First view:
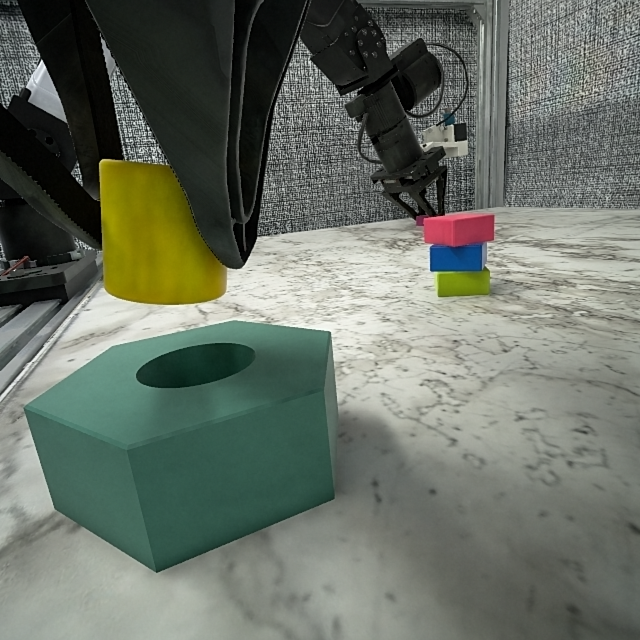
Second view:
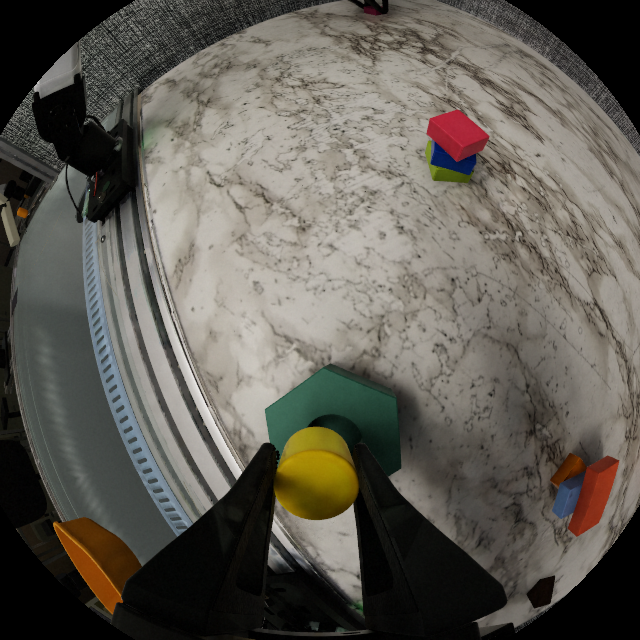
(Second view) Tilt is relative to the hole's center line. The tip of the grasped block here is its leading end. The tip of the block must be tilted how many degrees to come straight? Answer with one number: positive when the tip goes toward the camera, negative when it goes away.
+5°
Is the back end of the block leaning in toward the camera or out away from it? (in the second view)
toward
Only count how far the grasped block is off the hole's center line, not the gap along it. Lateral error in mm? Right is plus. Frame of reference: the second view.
-4.7 mm
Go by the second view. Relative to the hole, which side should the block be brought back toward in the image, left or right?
Right
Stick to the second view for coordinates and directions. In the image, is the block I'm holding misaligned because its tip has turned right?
No
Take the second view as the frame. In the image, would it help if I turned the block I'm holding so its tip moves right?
Yes
